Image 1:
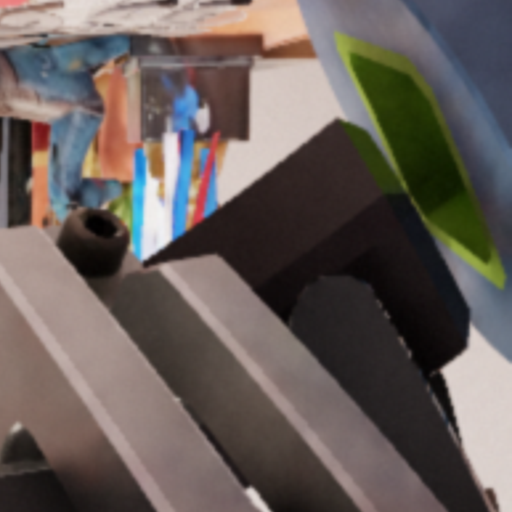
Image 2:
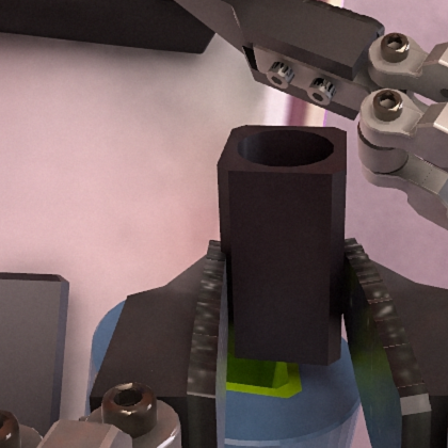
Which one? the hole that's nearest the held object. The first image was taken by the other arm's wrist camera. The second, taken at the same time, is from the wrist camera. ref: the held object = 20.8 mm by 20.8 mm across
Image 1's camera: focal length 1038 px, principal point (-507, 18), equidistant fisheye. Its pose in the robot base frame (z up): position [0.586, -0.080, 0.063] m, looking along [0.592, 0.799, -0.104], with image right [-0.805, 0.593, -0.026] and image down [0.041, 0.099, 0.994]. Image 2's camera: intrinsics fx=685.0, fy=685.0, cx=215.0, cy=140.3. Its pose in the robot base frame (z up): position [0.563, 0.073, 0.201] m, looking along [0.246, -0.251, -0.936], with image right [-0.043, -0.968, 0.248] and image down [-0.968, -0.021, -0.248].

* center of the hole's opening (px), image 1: (419, 153)
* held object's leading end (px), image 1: (420, 218)
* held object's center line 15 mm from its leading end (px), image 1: (297, 308)
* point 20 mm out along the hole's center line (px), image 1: (268, 261)
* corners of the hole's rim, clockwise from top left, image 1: (341, 47), (418, 78), (498, 273), (417, 212)
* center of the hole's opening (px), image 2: (229, 347)
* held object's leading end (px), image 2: (285, 333)
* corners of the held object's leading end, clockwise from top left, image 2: (242, 300), (338, 307), (337, 373), (227, 363)
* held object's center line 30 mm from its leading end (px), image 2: (285, 193)
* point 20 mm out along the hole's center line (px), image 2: (244, 254)
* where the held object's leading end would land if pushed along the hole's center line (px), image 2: (281, 358)
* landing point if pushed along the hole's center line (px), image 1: (462, 186)
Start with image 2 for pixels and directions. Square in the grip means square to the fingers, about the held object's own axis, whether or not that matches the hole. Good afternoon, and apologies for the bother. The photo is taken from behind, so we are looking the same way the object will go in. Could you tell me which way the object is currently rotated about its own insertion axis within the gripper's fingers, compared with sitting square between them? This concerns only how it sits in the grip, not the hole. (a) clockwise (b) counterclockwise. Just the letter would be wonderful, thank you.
a
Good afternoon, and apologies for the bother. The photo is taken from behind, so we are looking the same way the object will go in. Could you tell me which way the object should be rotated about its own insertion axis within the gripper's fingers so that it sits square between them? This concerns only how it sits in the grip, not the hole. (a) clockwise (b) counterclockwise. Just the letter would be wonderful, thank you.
b
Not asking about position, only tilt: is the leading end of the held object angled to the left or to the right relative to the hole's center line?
right
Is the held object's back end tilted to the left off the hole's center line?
yes
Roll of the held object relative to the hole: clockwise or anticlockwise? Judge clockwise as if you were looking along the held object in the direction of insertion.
clockwise
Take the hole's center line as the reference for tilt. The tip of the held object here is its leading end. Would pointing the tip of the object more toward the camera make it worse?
No
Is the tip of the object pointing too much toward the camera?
No
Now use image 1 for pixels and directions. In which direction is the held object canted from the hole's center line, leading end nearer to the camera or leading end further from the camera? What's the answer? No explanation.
nearer
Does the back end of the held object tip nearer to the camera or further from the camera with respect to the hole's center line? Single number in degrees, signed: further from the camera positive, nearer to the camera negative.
12
